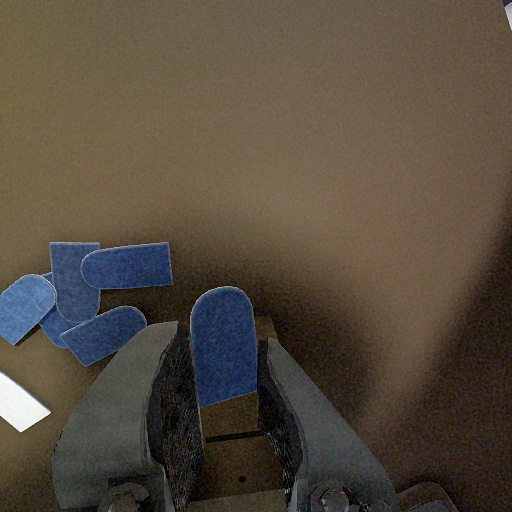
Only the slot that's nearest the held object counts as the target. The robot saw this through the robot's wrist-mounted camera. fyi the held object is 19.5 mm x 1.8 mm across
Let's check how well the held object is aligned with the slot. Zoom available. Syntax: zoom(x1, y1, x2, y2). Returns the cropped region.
zoom(50, 190, 350, 490)
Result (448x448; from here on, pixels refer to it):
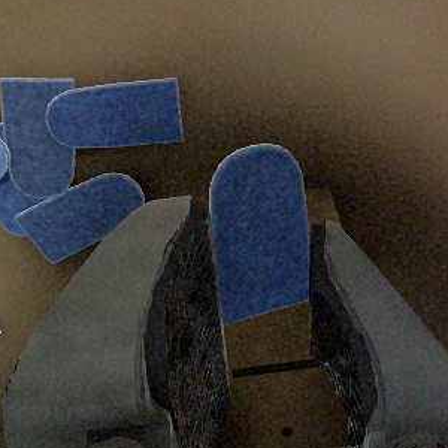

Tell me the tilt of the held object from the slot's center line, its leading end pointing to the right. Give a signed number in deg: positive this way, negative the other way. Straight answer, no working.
0

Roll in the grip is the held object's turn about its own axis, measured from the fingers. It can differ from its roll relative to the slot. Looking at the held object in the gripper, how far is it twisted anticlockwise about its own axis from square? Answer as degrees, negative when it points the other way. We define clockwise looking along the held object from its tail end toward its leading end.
+16

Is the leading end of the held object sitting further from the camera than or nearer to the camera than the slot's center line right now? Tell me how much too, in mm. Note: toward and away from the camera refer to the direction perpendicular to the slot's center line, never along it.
nearer, 2.3 mm

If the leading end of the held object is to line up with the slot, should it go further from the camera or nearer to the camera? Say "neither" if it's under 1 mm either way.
further

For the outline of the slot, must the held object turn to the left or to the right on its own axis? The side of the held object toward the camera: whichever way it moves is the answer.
left

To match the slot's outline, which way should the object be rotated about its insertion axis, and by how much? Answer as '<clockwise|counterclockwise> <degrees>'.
clockwise 14

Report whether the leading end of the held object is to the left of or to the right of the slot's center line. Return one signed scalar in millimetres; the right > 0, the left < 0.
-1.5

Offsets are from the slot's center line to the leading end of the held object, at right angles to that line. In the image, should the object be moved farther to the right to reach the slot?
Yes
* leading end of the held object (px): (266, 310)
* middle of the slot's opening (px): (279, 367)
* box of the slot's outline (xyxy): [231, 357, 326, 378]
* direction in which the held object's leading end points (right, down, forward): [0.04, 0.92, 0.40]
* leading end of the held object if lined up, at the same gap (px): (273, 302)
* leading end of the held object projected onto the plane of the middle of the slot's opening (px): (272, 376)
